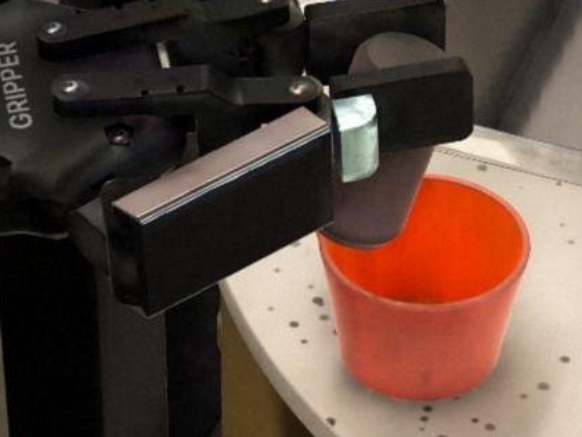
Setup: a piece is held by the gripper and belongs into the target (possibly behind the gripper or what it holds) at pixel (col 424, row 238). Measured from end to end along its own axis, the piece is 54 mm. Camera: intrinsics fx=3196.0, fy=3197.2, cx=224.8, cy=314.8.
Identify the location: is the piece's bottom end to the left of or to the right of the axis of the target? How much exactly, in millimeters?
20.3 mm left

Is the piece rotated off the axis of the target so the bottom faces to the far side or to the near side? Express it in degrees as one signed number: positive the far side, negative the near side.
-4

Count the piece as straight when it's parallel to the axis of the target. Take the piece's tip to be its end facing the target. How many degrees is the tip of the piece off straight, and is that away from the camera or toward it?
4°, toward the camera

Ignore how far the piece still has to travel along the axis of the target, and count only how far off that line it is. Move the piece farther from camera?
Yes

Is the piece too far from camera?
No

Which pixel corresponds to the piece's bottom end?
(350, 221)

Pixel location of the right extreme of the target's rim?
(522, 243)

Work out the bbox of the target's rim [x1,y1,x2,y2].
[327, 177, 521, 303]

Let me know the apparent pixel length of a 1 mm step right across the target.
3.6

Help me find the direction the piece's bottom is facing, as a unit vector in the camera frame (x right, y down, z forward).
[-0.27, 0.75, 0.60]

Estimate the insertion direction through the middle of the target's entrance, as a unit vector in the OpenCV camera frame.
[0.00, 0.75, 0.66]

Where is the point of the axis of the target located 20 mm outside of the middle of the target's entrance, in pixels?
(427, 182)

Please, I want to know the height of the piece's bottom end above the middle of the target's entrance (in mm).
22.8

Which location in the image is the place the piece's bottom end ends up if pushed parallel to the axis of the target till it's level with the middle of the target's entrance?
(347, 286)
